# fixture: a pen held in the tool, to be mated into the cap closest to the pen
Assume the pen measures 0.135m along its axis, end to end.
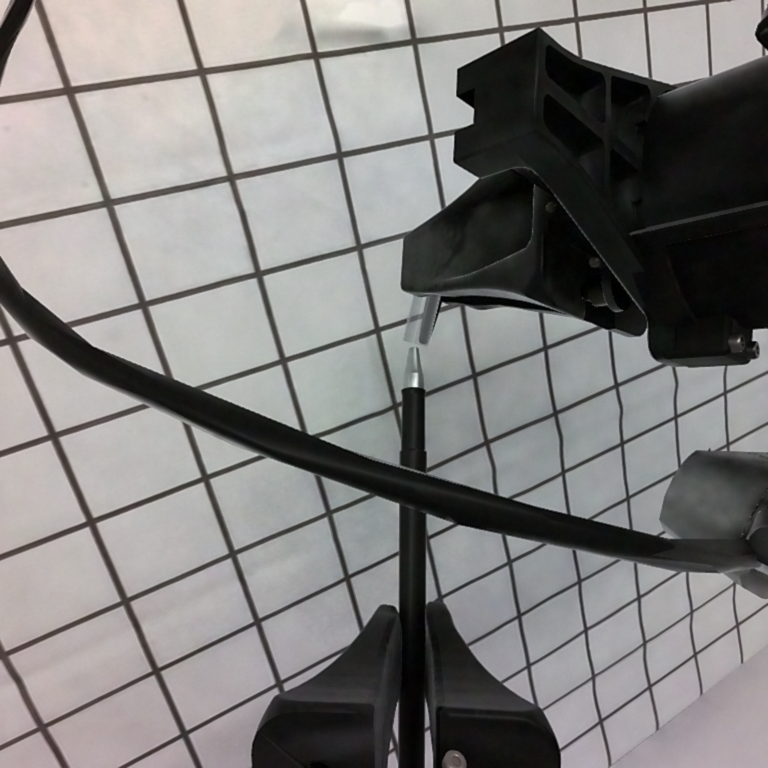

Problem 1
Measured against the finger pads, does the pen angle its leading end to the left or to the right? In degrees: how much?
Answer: 0 degrees
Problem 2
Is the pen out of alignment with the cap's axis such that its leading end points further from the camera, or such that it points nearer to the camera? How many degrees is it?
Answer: 20 degrees further
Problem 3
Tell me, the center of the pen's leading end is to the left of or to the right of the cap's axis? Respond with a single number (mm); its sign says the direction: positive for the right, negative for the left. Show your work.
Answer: Leading end at (413, 348), cap at (415, 343)
Gap along the axis ≈ 1.6 mm
Pushed straight in, it lands at (414, 343)
Its miss has a component of 0.6 px to the left
Scale that way ≈ 2.78 px/mm
Offset = 0.6 / 2.78 = 0.2 mm
Answer: -0.2
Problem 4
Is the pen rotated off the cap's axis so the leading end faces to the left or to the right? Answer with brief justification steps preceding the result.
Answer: Leading end at (413, 348)
50 mm back along its center line: (412, 491)
If it were straight, that would be at (381, 483)
The difference has a component of 31.4 px to the right
At about 2.89 px/mm, that's 31.4 / 2.89 = 10.9 mm
Its back end leans asin(10.9 / 50) = 13° that way, so its leading end points to the left
Answer: left
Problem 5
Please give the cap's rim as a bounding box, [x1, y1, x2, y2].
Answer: [403, 340, 427, 346]
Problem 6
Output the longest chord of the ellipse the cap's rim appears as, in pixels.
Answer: 24
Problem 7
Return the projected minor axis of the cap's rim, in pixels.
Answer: 0
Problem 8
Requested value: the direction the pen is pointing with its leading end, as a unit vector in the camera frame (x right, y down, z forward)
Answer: [0.02, -0.97, 0.25]
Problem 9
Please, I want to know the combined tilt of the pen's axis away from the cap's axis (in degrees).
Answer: 23
